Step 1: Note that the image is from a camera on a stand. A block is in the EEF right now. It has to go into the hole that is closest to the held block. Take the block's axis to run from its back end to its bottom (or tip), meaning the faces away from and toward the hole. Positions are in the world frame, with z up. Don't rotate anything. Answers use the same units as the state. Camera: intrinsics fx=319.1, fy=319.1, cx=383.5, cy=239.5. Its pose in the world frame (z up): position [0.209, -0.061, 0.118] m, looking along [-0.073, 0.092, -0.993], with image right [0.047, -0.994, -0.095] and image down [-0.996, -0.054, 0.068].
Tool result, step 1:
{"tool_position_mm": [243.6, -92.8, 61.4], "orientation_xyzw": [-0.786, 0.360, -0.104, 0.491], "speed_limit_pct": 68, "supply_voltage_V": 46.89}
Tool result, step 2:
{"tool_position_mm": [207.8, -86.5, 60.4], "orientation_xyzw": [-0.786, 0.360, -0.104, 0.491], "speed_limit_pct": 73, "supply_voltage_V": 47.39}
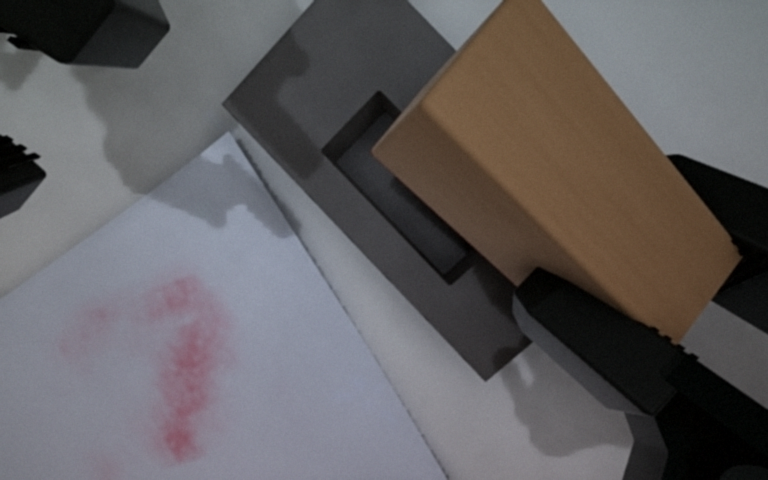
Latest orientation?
[-0.786, 0.360, -0.104, 0.491]

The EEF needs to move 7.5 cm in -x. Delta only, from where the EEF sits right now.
[-75.0, 0.0, 0.0]
